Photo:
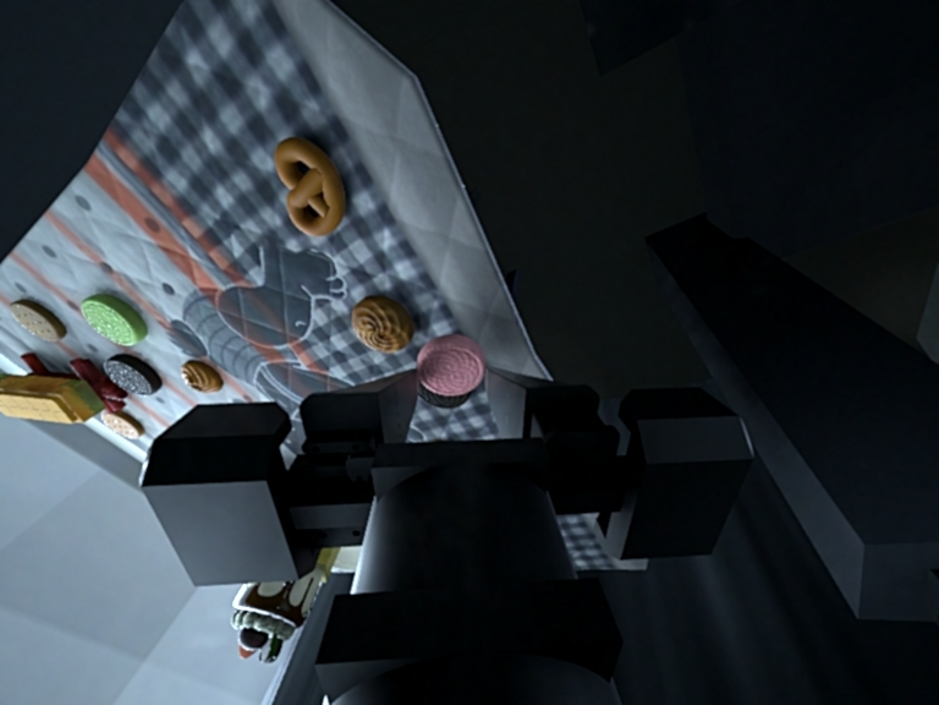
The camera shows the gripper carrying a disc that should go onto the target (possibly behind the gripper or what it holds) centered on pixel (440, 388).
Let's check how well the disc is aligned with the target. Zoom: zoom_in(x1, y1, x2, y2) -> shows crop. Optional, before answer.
zoom_in(340, 240, 580, 480)
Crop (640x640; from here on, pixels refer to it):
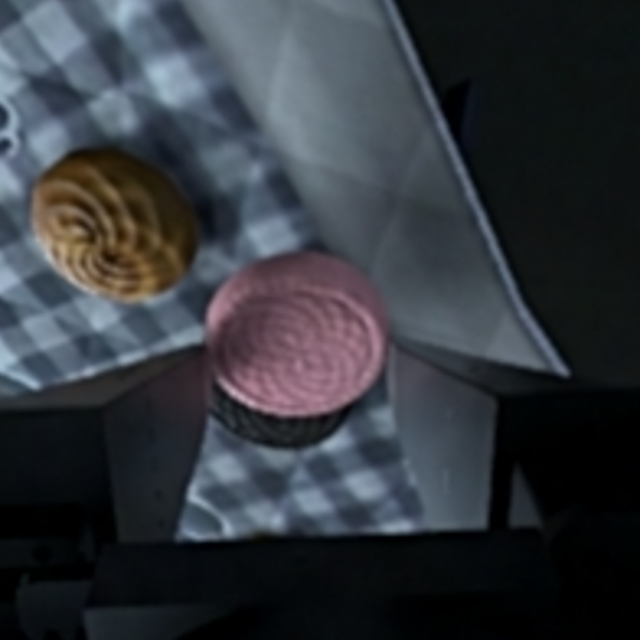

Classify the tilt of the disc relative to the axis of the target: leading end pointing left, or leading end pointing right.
Left

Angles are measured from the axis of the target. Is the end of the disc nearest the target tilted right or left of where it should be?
left

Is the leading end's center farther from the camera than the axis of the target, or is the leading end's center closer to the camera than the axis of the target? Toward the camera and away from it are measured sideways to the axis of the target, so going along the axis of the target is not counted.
Closer

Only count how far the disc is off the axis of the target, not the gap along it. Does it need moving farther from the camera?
Yes.
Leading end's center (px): (298, 322)
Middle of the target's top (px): (268, 396)
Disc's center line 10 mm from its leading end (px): (299, 351)
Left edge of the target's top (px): (191, 367)
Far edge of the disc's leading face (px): (275, 386)
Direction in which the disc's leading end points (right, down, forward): [-0.06, -0.60, 0.80]
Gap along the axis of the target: 0.77 cm
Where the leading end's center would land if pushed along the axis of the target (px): (306, 302)
